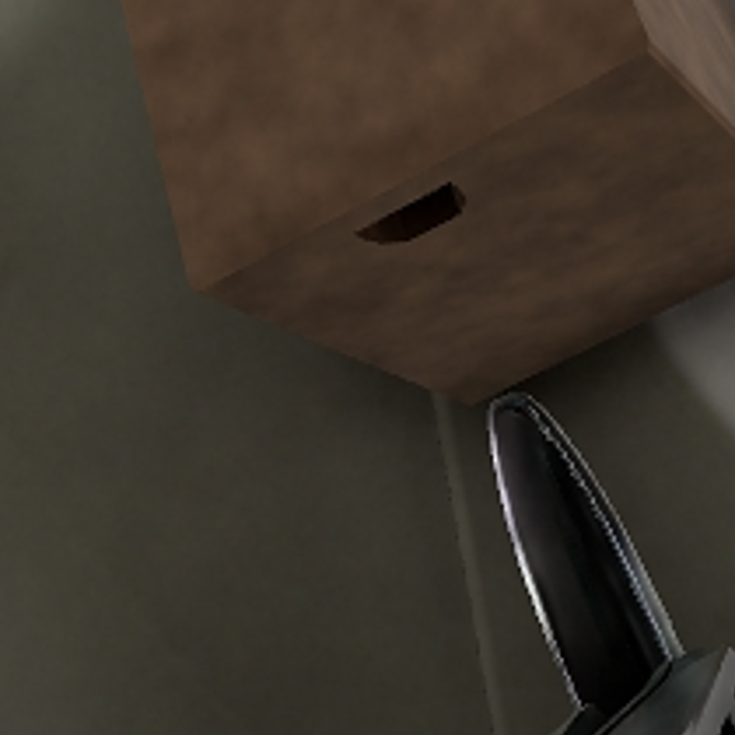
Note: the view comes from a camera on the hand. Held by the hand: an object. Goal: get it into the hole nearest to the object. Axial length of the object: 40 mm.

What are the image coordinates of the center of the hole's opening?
(418, 218)
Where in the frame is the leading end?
(513, 398)
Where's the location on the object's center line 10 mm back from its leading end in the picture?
(575, 539)
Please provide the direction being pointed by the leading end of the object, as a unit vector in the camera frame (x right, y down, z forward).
[-0.39, -0.85, 0.34]
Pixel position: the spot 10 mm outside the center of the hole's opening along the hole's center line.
(455, 335)
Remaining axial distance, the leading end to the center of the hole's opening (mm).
19 mm
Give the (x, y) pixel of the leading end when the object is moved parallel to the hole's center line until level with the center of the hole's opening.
(433, 155)
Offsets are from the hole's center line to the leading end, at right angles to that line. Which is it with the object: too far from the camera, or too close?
Too close to the camera, 9 mm.
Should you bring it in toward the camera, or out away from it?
Out away from it
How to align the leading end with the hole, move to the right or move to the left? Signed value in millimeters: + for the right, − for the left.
-2
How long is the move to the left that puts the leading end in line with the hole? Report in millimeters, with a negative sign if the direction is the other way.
2
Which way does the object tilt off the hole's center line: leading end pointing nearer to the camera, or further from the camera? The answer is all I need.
Nearer
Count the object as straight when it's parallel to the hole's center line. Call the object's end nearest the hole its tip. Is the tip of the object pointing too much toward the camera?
Yes
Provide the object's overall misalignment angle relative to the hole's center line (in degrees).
9°
